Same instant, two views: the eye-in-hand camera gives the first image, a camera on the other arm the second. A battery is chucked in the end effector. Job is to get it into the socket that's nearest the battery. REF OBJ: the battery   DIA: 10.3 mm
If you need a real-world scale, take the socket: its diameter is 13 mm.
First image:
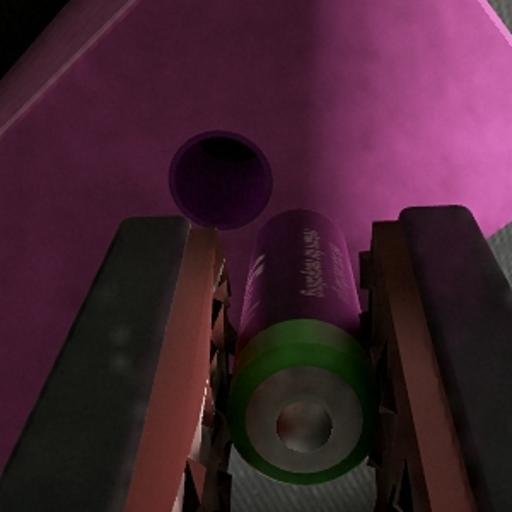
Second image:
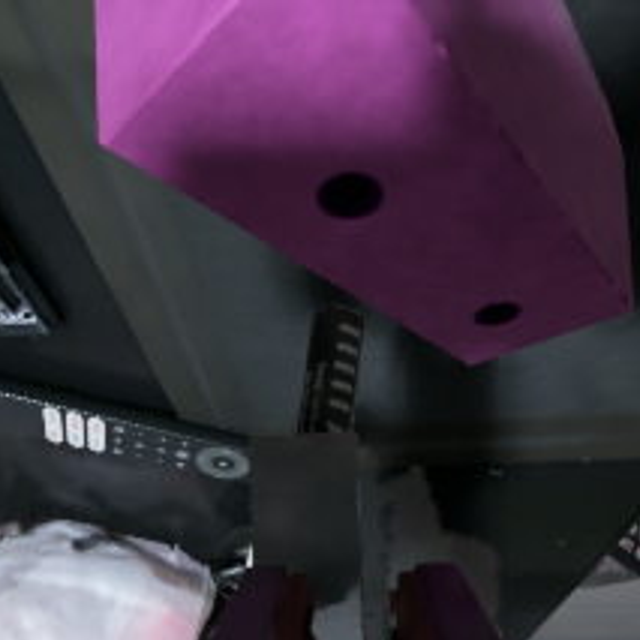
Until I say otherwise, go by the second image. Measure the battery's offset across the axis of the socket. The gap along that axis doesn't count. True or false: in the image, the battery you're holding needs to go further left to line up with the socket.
False
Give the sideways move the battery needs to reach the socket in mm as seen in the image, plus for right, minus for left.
+3 mm
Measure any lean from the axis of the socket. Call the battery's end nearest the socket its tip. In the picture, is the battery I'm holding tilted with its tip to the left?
No
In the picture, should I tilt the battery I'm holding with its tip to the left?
Yes
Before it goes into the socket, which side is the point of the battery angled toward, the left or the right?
It's angled toward the right.
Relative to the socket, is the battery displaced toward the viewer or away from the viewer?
Toward the viewer
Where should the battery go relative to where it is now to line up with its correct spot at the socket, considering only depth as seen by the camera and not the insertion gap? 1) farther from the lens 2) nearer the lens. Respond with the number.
1
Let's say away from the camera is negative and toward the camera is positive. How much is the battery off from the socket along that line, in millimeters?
+11 mm
